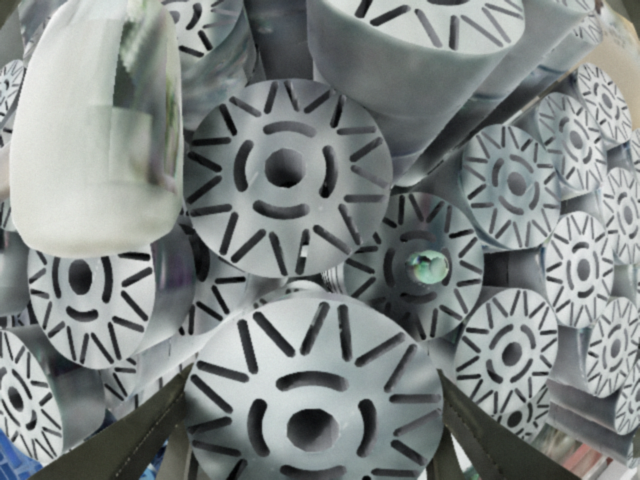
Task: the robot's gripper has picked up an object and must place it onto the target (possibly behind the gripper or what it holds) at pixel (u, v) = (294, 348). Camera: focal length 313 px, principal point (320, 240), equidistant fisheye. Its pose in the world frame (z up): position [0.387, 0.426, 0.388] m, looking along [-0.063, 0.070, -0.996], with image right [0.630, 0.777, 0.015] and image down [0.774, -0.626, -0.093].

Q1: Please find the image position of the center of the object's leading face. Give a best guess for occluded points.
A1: (314, 383)

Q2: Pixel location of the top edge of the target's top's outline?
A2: (294, 287)

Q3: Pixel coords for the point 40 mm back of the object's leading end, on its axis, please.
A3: (312, 430)

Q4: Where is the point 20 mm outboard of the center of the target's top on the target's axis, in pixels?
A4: (292, 357)

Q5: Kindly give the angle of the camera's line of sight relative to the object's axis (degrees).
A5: 20 degrees

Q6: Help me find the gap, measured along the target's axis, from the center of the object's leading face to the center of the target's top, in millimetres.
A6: 66.3 mm

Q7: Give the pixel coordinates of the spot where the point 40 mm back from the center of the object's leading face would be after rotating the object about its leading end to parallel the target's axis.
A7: (314, 432)

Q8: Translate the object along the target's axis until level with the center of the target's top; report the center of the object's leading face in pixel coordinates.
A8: (314, 344)

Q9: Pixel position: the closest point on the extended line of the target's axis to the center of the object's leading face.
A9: (284, 389)

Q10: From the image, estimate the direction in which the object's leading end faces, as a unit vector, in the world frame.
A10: [0.02, 0.00, -1.00]

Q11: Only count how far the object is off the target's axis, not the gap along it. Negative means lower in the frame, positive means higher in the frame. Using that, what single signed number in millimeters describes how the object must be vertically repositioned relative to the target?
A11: -2.7 mm

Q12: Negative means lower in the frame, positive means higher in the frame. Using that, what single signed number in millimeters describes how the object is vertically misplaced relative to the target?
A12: +2.7 mm

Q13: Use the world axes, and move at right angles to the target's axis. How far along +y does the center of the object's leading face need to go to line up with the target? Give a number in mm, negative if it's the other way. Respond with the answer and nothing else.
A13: -11.1

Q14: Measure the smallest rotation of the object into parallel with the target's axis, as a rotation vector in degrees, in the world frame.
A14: [0, 1, 0]

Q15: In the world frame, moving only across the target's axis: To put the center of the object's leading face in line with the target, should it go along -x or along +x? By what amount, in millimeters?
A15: -x, 5.5 mm

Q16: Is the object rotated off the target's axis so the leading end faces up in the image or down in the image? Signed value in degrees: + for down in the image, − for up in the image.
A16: 1

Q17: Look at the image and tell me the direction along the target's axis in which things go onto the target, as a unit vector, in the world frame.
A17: [0.00, 0.00, -1.00]
